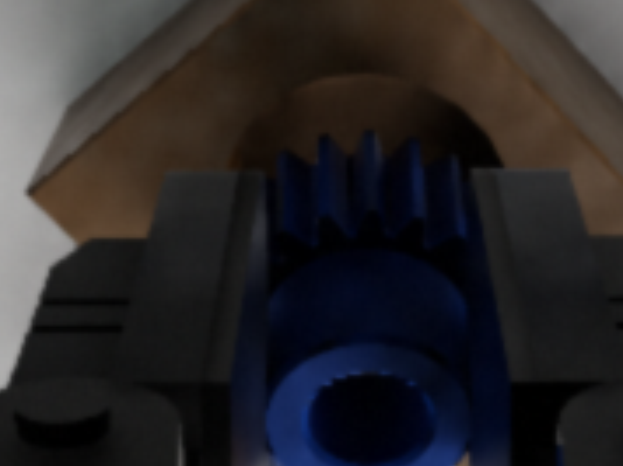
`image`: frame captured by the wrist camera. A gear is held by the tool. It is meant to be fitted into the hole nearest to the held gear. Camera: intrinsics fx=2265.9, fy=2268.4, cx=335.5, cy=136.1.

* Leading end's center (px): (363, 248)
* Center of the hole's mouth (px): (366, 210)
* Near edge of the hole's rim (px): (387, 75)
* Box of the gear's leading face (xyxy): [222, 130, 505, 358]
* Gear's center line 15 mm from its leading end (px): (367, 373)
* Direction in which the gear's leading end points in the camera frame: [-0.01, -0.56, 0.83]
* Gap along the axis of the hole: 6 mm
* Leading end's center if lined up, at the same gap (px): (360, 242)
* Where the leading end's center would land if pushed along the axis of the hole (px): (368, 216)
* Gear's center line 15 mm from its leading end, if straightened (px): (349, 341)
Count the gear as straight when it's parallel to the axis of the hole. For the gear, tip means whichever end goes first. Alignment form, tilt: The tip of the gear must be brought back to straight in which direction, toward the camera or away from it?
The tip must be brought back 10° away from the camera.
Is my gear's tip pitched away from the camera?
No.
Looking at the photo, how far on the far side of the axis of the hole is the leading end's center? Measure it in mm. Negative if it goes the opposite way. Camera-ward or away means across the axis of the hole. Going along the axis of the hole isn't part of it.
0
